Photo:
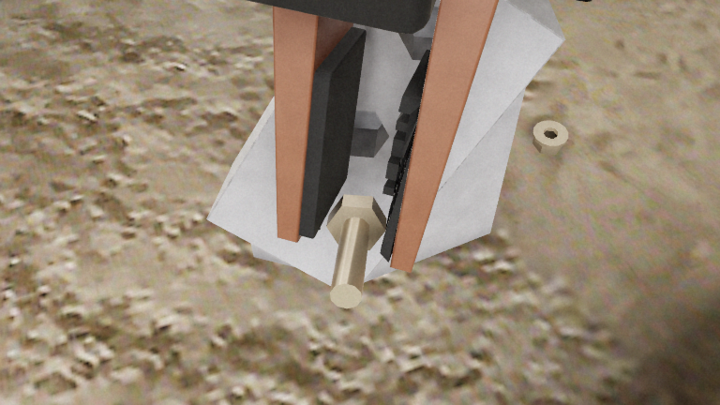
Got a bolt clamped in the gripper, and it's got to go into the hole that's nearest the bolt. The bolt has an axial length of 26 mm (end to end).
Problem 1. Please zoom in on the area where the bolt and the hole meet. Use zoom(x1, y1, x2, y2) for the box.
zoom(220, 60, 510, 350)
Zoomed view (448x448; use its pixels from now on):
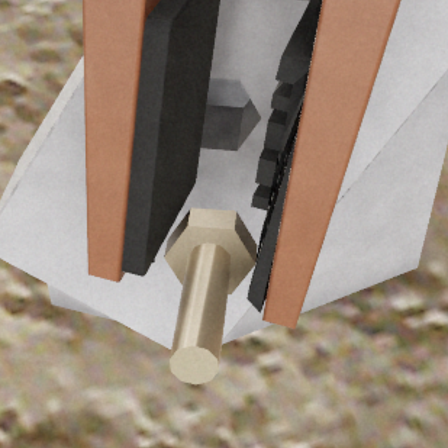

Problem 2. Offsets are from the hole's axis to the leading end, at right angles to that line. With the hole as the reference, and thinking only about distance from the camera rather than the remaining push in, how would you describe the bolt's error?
Further from the camera than the target

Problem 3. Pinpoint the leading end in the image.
[212, 242]

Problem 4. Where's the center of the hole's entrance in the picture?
[215, 114]

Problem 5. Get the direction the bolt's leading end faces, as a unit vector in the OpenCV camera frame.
[0.08, -0.54, 0.84]

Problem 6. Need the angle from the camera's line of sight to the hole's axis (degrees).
28

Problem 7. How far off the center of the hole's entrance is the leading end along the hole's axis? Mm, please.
32 mm

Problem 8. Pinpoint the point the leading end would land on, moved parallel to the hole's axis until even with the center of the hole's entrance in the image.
[230, 132]

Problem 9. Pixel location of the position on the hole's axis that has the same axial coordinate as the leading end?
[194, 221]
